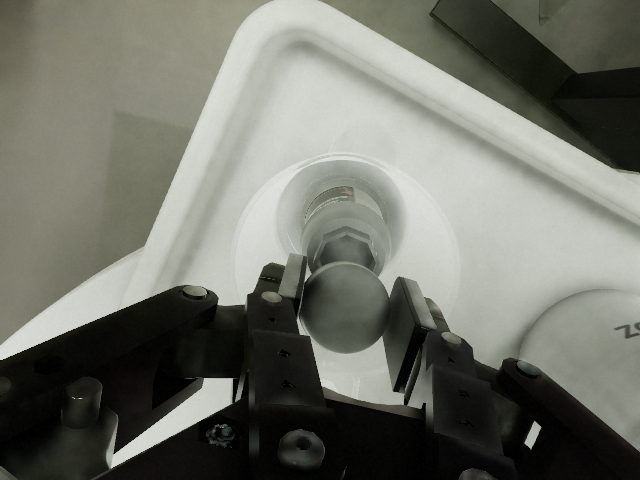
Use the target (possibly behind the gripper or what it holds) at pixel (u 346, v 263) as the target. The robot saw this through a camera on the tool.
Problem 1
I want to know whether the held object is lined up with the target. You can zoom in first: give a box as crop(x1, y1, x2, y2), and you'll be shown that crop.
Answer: crop(230, 190, 440, 400)
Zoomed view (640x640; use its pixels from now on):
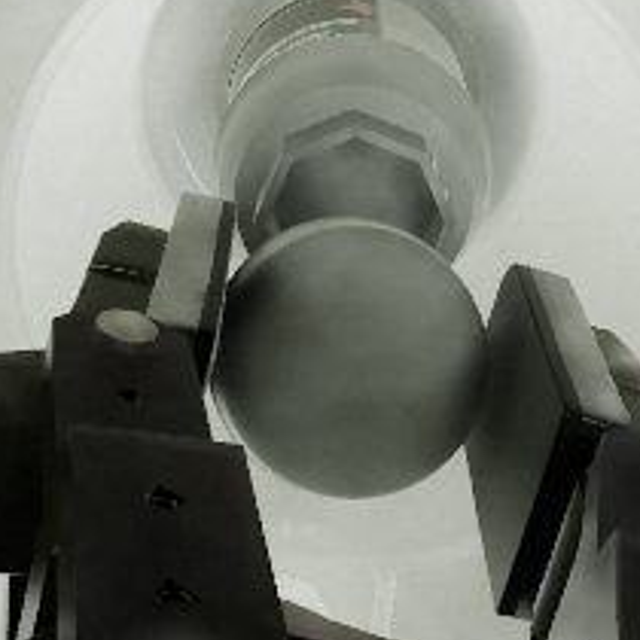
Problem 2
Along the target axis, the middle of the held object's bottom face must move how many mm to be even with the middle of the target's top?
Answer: 21.7 mm
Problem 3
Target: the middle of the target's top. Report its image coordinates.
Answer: (354, 223)
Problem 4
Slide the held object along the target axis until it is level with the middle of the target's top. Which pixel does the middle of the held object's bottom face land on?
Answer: (342, 286)
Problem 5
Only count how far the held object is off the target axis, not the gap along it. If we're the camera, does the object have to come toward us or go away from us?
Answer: toward us
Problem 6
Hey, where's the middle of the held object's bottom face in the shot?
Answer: (345, 356)
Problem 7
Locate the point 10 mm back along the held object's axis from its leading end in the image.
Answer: (356, 362)
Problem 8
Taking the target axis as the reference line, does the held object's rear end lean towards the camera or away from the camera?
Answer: towards
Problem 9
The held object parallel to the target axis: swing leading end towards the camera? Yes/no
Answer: yes
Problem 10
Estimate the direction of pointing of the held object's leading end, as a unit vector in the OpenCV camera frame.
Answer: [-0.06, 0.07, 1.00]
